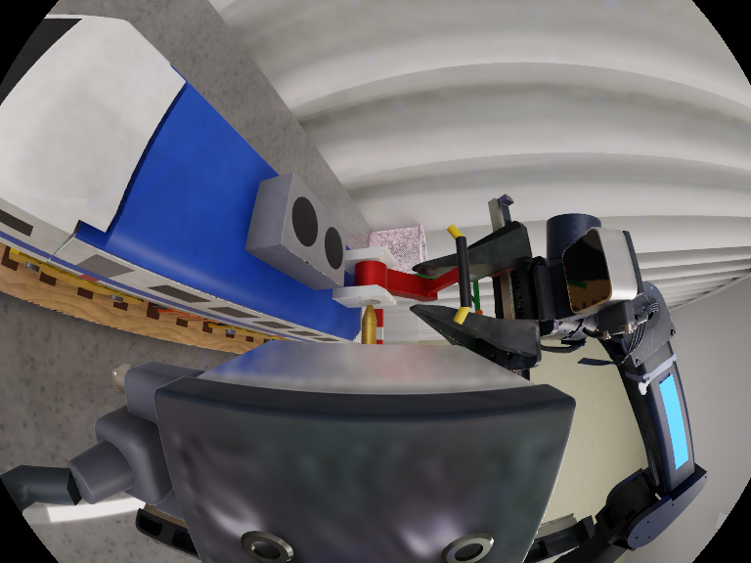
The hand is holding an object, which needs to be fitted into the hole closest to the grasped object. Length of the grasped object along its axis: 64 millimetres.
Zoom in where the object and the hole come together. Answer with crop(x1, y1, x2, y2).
crop(320, 280, 420, 380)
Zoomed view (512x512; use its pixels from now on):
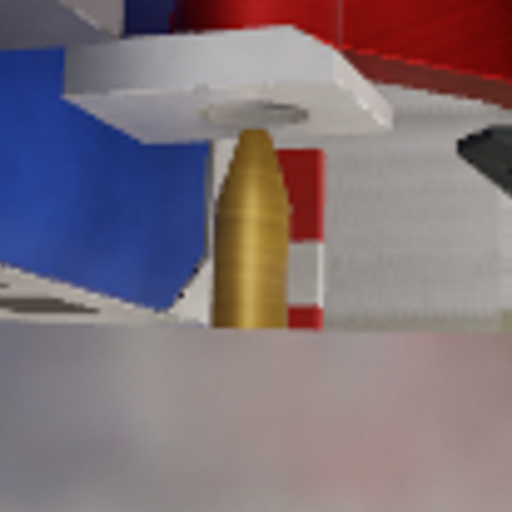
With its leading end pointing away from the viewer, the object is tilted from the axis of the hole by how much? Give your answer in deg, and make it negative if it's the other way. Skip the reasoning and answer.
-2
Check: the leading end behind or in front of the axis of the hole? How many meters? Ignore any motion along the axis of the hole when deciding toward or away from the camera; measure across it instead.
Unclear from this view: somewhere between 0.0010 m behind and 0.0110 m behind. I'd look again from closer, or from another side.
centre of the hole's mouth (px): (256, 113)
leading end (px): (255, 132)
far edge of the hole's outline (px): (255, 123)
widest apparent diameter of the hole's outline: 97 px
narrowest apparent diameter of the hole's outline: 22 px
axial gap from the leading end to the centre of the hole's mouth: 0.0012 m
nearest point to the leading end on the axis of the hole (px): (255, 124)
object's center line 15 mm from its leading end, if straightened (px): (248, 271)
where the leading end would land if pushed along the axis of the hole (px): (255, 121)
